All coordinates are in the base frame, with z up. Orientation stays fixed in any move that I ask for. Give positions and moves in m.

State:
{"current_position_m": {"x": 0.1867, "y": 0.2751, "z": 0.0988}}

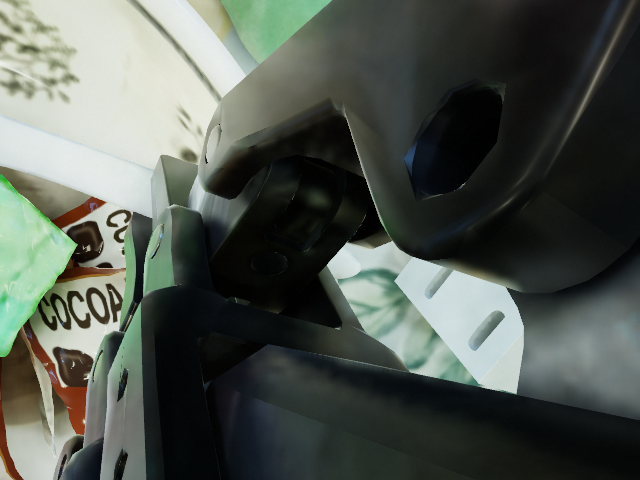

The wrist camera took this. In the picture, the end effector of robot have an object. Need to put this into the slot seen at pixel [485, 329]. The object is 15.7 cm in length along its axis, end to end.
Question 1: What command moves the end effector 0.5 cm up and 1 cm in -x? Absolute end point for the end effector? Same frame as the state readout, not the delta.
{"x": 0.1767, "y": 0.2751, "z": 0.1038}
